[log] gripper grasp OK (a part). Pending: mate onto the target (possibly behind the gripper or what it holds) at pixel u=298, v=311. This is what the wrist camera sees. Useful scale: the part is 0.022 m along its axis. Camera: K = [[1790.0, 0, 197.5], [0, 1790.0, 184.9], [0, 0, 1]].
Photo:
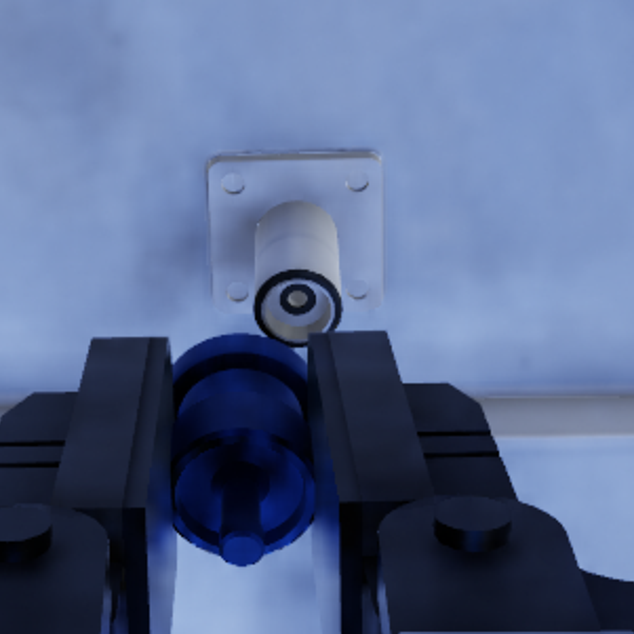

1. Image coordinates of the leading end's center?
(240, 397)
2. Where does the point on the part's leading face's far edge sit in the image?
(240, 463)
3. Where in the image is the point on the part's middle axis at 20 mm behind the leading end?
(241, 532)
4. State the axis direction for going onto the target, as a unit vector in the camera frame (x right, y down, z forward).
[0.04, -0.43, 0.90]
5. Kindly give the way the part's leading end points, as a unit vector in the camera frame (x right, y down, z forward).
[0.02, -0.45, 0.89]
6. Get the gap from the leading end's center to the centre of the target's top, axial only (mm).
5 mm
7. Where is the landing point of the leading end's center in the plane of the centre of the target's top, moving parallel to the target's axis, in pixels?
(241, 366)
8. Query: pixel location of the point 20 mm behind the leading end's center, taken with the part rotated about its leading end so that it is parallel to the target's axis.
(235, 528)
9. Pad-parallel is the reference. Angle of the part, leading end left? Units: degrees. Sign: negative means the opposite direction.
-1
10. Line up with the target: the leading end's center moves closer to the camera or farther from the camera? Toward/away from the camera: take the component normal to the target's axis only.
closer
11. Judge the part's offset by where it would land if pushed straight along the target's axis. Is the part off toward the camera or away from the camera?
away from the camera
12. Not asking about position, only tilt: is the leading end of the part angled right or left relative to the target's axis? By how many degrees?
left, 1°
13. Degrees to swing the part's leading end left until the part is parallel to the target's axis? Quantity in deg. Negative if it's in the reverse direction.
-1
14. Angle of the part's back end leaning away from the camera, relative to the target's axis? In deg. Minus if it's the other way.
1
